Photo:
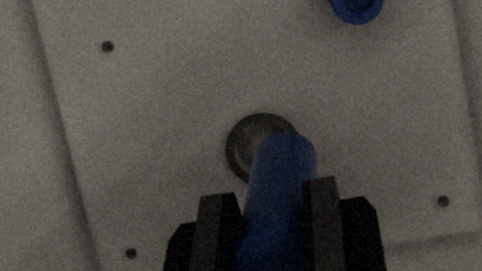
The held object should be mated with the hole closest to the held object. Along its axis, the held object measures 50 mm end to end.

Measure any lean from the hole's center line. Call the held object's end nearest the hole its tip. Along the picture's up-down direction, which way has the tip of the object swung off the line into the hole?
Upward
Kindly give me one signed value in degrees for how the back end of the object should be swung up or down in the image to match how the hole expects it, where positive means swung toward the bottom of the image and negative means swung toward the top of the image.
-8°
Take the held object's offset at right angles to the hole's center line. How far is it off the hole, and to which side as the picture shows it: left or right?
6.5 mm to the right
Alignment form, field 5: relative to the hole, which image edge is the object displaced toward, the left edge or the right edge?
Right edge
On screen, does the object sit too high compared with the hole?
Yes
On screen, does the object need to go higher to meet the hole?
No
